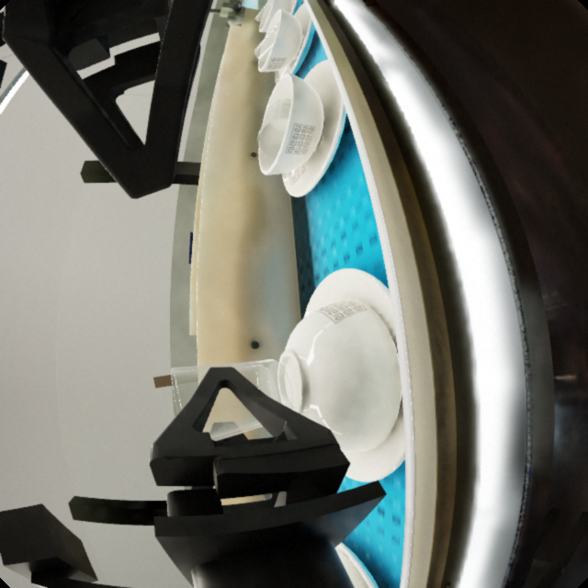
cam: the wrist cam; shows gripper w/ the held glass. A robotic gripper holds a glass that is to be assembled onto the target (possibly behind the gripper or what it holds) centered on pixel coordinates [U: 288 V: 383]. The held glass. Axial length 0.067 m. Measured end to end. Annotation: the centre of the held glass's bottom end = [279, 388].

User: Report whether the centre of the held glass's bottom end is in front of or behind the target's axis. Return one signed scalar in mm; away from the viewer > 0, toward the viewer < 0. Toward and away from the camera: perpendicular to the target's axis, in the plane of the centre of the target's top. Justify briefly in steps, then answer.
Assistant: Leading end at [279, 388], target at [288, 383]
Gap along the axis ≈ 6.9 mm
Pushed straight on, it lands at [289, 387]
Its miss has a component of 1.0 px toward the viewer
Scale that way ≈ 0.51 px/mm
Offset = 1.0 / 0.51 = 2.0 mm
Answer: -2.0
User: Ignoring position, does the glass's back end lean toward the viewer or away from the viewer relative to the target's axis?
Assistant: Toward
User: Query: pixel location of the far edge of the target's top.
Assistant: [277, 384]
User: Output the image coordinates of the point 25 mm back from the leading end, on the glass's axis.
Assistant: [244, 396]
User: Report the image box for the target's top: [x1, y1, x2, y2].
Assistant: [277, 350, 301, 416]
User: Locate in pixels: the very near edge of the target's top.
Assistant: [301, 382]
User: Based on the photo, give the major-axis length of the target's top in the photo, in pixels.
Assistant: 66
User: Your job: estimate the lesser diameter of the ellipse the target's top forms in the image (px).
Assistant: 23
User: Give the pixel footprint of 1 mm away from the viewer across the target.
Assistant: 0.5
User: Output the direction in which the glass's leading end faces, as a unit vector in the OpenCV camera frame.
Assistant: [0.86, -0.06, 0.50]
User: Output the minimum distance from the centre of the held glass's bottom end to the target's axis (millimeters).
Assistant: 3.3
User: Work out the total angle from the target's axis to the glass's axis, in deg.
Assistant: 9
